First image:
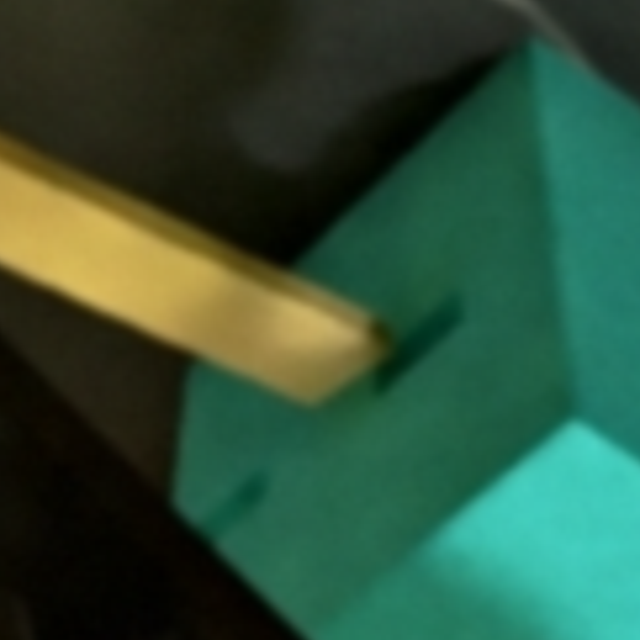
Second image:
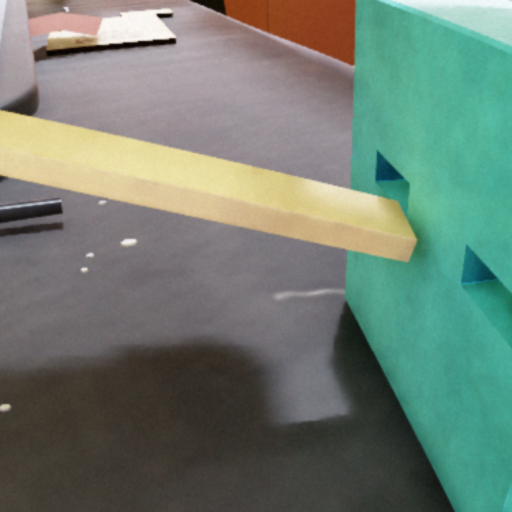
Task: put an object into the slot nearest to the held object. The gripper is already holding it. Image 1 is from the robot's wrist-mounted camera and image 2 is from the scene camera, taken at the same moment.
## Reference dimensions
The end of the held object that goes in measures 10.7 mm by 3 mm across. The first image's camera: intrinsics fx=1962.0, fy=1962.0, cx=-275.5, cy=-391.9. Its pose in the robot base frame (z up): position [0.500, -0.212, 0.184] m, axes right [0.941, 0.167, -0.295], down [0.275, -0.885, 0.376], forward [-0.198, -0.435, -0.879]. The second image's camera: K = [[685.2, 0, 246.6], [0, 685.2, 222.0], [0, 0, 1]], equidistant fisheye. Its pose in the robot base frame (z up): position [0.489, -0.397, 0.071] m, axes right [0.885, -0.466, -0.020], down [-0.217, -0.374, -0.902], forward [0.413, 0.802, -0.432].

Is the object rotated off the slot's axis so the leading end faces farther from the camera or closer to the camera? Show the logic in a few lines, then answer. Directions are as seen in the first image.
If it were straight, the object would be seen about 67° from end-on
It's seen about 52° from end-on
Its rear end leans 67 - 52 = 15° closer to the camera, so its leading end points farther from the camera
Answer: Farther
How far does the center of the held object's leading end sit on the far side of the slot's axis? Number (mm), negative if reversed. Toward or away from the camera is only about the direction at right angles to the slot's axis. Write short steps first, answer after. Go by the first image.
The first image: leading end at [352, 366], slot at [417, 343]
The second image: leading end at [405, 230], slot at [391, 182]
Let g be the gap along the axis, d the offset away from the first image's camera, and s the offset downward in the first image
s ≈ 4.9 mm
In the first image it looks 3.7 mm out along the axis: 0.91 g + 0.41 d - 0.01 s = 3.7
In the second image it looks 5.8 mm across the axis (down is positive): 0.98 d - 0.22 s = 5.8
Solving: g = 1.0 mm, d = 7.0 mm
Answer: +7.0
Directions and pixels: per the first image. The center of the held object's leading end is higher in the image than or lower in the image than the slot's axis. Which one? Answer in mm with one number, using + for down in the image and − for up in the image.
+4.9
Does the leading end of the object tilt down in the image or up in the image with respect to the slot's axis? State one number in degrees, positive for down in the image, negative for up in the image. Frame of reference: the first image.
-7
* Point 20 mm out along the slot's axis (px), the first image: [226, 215]
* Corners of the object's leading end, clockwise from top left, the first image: [311, 380], [388, 322], [396, 351], [317, 409]
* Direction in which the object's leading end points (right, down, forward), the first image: [0.85, 0.46, 0.24]
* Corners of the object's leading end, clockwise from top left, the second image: [397, 200], [422, 241], [413, 263], [389, 221]
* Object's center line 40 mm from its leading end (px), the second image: [67, 154]
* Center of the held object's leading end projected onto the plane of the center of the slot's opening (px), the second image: [412, 230]
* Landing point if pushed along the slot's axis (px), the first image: [361, 371]
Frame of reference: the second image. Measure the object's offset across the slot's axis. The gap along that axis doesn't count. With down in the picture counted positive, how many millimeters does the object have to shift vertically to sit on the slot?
-6.0 mm
